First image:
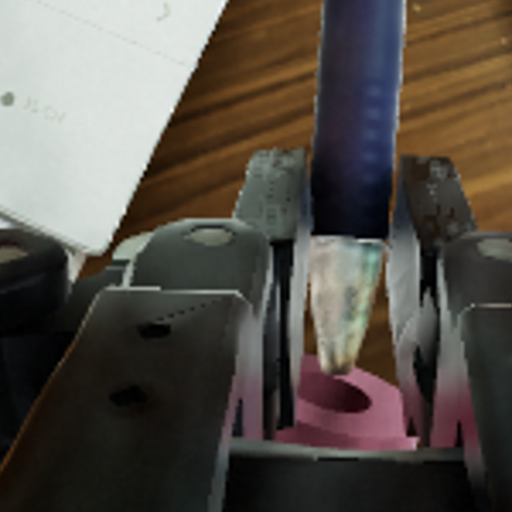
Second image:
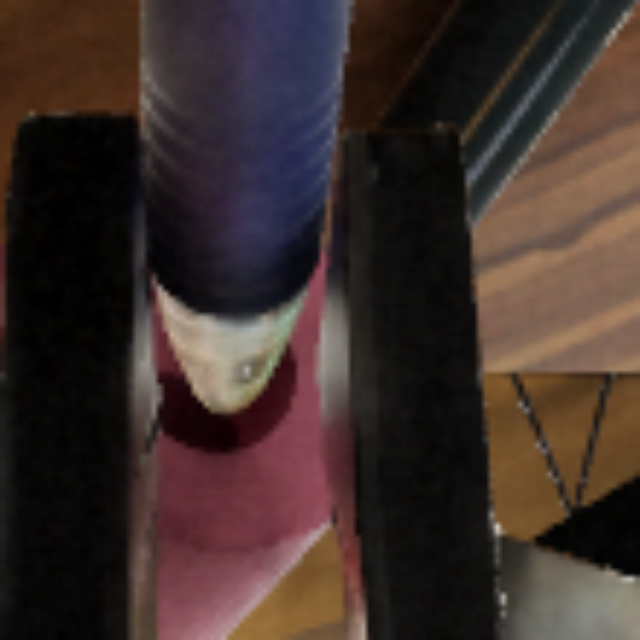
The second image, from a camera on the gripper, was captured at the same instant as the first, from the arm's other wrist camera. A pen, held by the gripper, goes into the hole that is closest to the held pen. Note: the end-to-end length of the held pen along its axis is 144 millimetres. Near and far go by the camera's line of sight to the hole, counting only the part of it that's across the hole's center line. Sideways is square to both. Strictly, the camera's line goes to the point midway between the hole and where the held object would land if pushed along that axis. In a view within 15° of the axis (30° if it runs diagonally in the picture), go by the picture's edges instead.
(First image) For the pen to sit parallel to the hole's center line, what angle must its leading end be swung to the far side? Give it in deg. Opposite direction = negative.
5

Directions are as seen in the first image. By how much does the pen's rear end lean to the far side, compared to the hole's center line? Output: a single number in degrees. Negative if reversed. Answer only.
5

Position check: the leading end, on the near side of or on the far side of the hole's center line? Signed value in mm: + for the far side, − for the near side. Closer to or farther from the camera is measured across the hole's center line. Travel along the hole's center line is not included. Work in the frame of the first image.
-3

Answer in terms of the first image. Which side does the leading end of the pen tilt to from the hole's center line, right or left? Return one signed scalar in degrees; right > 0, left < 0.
13

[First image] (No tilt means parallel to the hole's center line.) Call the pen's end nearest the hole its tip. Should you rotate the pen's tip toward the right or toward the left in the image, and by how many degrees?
Toward the left, 13°
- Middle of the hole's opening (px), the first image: (328, 391)
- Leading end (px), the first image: (336, 374)
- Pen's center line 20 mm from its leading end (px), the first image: (347, 225)
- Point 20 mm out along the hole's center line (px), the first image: (371, 256)
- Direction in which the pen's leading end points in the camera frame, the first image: [-0.07, 1.00, 0.02]
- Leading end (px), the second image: (227, 390)
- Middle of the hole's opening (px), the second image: (214, 368)
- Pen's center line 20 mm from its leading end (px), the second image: (234, 232)
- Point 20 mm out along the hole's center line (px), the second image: (287, 246)
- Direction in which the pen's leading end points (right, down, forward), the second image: [-0.08, 0.71, 0.70]
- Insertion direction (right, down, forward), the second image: [-0.30, 0.61, 0.73]
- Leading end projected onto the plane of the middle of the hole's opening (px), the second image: (214, 411)
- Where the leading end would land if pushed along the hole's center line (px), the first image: (328, 400)
